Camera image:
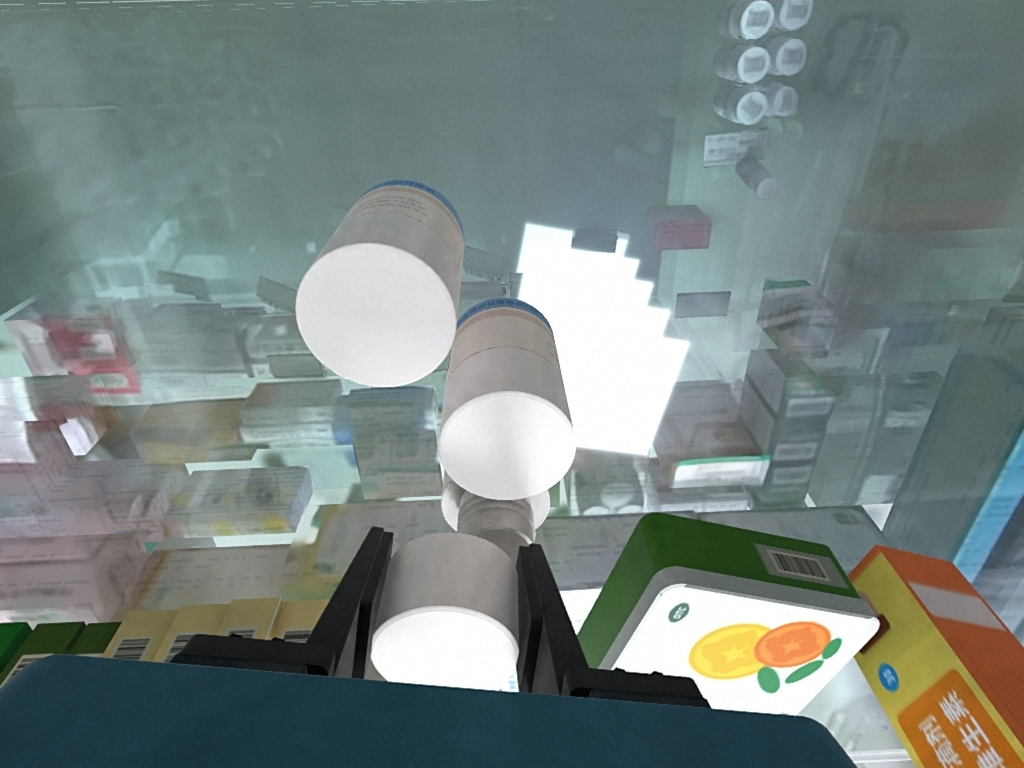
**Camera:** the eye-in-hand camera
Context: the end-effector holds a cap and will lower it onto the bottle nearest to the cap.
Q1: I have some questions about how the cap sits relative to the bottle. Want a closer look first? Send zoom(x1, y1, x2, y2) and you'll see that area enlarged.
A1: zoom(330, 440, 580, 690)
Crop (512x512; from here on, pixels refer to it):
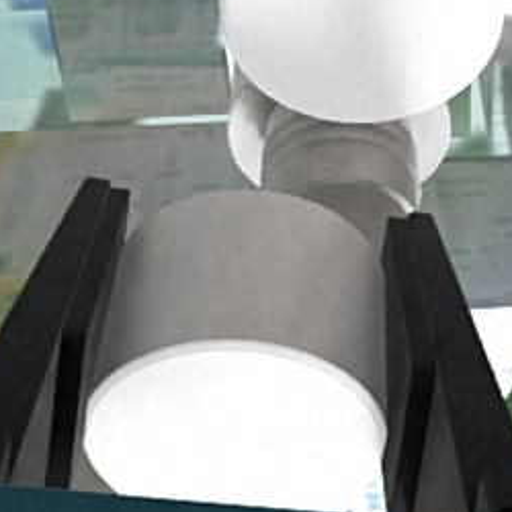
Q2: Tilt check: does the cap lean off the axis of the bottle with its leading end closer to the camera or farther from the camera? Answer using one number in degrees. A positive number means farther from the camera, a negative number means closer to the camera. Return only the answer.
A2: 1
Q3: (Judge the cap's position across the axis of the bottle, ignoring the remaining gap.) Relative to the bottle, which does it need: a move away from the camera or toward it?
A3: away
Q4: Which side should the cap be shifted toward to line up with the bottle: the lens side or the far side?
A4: the far side
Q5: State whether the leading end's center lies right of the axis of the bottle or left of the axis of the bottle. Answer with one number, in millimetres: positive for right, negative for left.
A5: -14
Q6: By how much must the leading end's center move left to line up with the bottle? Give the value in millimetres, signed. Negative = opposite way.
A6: -14
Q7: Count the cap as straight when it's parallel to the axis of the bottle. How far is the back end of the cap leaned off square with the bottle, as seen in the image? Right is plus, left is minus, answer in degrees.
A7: -2°
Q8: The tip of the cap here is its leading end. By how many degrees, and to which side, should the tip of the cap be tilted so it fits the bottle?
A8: 2° to the left
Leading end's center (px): (250, 284)
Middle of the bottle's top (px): (340, 233)
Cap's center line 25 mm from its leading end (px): (235, 435)
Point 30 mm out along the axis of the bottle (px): (342, 394)
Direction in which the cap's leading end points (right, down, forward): [-0.01, -0.52, 0.85]
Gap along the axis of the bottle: 16 mm
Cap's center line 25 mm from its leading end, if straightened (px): (240, 437)
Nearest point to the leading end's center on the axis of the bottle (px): (341, 314)
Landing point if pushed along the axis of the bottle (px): (255, 204)
